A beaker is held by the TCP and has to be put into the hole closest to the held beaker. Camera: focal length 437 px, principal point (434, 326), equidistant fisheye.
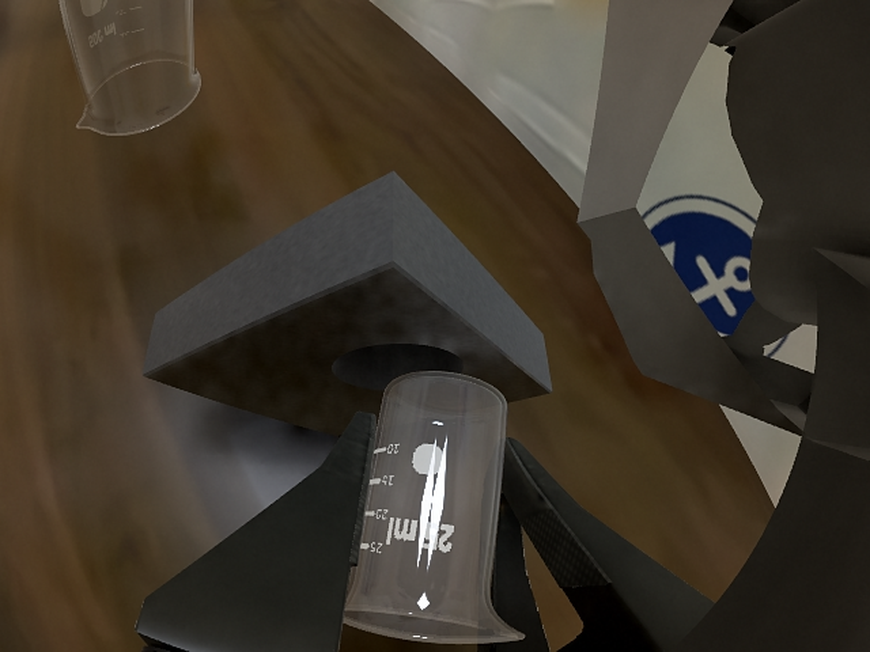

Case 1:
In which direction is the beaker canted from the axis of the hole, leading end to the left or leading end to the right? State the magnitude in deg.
11° right
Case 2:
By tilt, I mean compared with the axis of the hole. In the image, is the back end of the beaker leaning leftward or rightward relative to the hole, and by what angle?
Leftward, 11°
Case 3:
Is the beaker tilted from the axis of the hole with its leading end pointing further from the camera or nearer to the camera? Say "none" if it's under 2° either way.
Further
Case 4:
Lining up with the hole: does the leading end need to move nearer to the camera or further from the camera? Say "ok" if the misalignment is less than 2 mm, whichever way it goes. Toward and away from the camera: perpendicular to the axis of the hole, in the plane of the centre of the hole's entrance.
Nearer
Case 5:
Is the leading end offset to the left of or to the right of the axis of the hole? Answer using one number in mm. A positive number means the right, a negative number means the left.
12.4
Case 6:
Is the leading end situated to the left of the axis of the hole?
No
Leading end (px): (446, 393)
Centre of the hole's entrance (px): (397, 370)
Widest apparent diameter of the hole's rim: 132 px
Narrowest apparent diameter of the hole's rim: 47 px
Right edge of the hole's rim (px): (463, 367)
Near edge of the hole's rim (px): (392, 343)
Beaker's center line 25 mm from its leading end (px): (434, 487)
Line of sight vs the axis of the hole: 69°
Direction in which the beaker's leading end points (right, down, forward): [0.13, -0.85, 0.51]
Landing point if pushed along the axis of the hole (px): (445, 374)
